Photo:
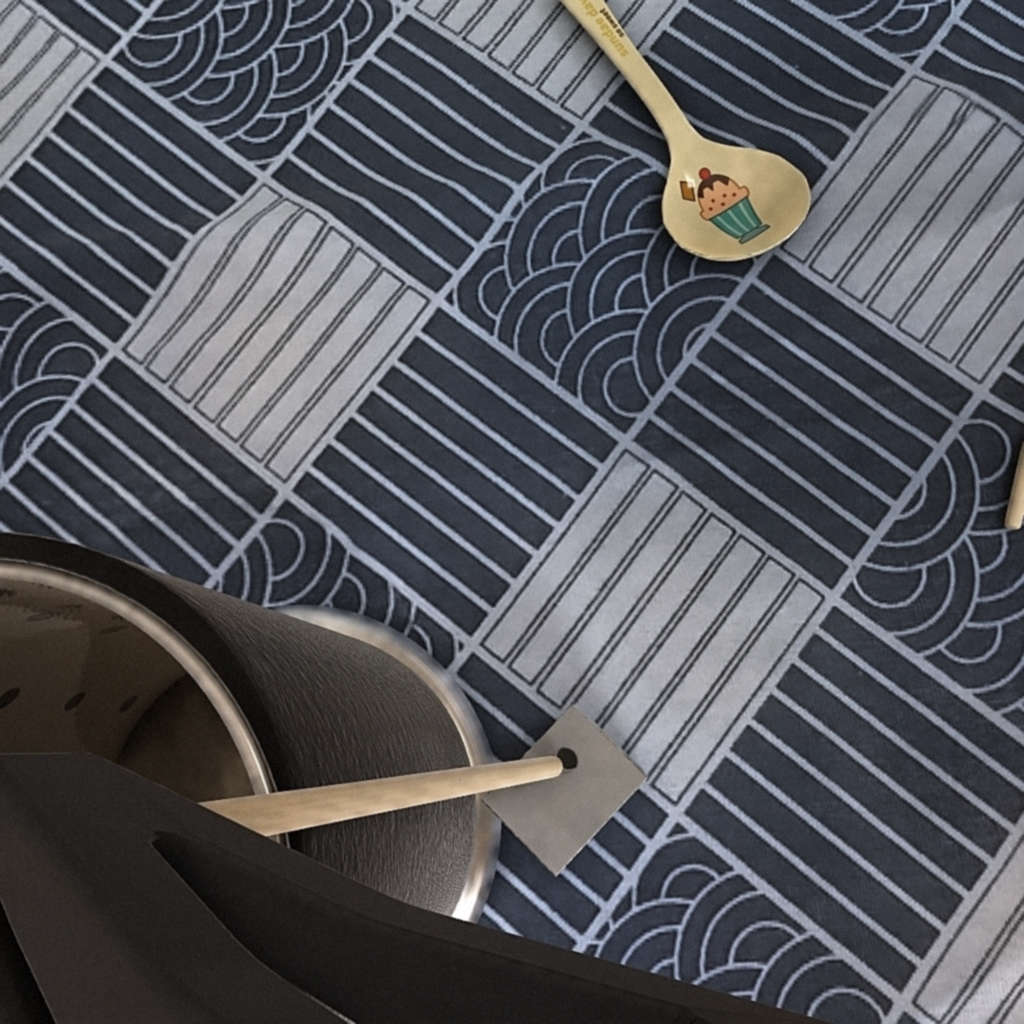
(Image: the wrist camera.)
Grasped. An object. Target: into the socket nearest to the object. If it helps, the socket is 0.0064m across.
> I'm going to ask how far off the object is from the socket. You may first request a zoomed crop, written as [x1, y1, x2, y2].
[520, 730, 620, 830]
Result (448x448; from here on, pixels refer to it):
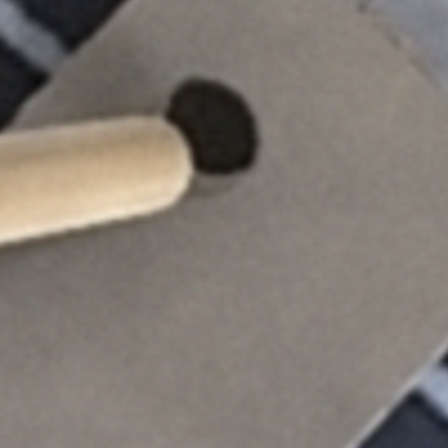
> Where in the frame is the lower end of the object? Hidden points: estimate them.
[149, 163]
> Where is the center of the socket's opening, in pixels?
[199, 138]
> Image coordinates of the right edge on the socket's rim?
[259, 138]
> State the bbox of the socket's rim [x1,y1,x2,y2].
[140, 78, 258, 198]
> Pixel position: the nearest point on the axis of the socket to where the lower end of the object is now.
[196, 140]
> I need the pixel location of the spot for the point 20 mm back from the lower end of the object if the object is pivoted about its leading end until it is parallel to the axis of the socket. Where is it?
[127, 180]
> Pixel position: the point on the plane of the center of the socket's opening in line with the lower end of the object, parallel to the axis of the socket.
[152, 160]
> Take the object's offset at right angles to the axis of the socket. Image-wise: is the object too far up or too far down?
Too far down
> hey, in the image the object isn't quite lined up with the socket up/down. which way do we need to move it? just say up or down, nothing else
up
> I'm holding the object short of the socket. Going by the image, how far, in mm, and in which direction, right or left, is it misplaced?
2.5 mm, left
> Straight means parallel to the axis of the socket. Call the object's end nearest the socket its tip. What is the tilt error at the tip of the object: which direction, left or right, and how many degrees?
Right, 12°
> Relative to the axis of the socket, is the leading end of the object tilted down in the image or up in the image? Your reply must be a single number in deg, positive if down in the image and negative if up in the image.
0
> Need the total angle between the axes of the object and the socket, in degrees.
12°
